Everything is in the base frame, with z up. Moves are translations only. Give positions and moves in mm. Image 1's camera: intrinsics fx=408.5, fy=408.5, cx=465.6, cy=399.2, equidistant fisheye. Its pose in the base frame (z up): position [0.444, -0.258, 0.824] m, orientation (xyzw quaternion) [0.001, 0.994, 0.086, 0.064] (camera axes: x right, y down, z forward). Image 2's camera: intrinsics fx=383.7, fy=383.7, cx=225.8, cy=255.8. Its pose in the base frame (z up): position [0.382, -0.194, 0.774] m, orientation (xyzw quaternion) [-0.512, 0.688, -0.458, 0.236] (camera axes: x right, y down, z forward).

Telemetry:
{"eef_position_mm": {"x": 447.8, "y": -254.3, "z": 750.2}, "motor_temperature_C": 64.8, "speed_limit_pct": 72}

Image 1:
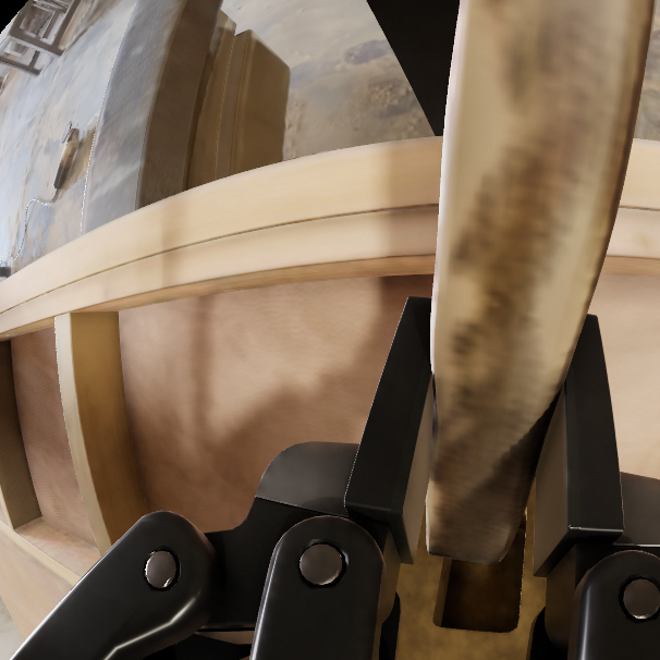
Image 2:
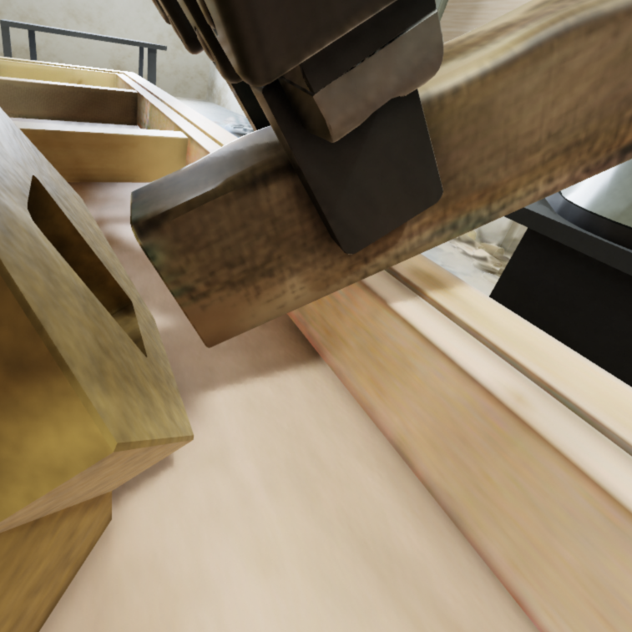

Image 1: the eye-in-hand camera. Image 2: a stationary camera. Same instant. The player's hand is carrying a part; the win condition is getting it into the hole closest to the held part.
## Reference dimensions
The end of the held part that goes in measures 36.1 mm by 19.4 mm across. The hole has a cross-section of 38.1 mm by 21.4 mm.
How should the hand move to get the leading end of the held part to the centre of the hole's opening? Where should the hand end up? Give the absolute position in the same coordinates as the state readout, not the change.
{"x": 445.3, "y": -237.4, "z": 754.0}
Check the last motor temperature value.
64.8 C
